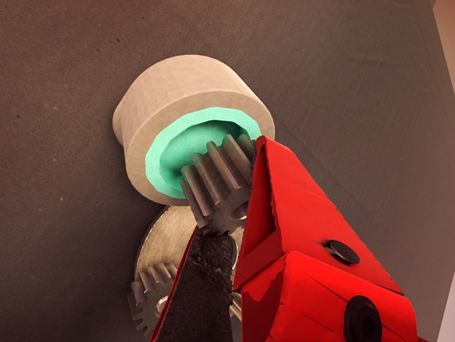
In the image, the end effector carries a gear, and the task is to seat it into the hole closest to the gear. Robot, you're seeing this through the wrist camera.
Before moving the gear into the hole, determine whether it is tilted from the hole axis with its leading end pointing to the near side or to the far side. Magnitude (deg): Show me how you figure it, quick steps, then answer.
If it were straight, the gear would be seen about 51° from end-on
It's seen about 56° from end-on
Its back end leans 56 - 51 = 5° to the far side, so its leading end points to the near side
So: 5 degrees to the near side

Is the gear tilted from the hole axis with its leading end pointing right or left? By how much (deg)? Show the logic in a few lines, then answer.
Leading end at [221, 167]
20 mm back along its center line: [240, 200]
If it were straight, that would be at [237, 200]
The difference has a component of 3.1 px right
At about 2.29 px/mm, that's 3.1 / 2.29 = 1.4 mm
Its back end leans asin(1.4 / 20) = 4° that way, so its leading end points left
So: 4 degrees left

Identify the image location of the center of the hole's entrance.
[208, 161]

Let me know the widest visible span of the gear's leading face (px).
87

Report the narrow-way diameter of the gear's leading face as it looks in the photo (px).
50

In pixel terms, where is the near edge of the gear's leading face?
[209, 140]

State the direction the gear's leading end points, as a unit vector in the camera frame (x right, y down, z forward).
[-0.44, -0.72, 0.54]

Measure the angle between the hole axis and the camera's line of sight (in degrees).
48

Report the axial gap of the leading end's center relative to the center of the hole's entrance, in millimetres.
6.5

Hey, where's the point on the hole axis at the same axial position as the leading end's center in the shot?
[212, 170]

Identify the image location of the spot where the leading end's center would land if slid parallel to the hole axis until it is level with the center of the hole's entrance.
[216, 158]

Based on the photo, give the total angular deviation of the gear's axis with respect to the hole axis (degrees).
6
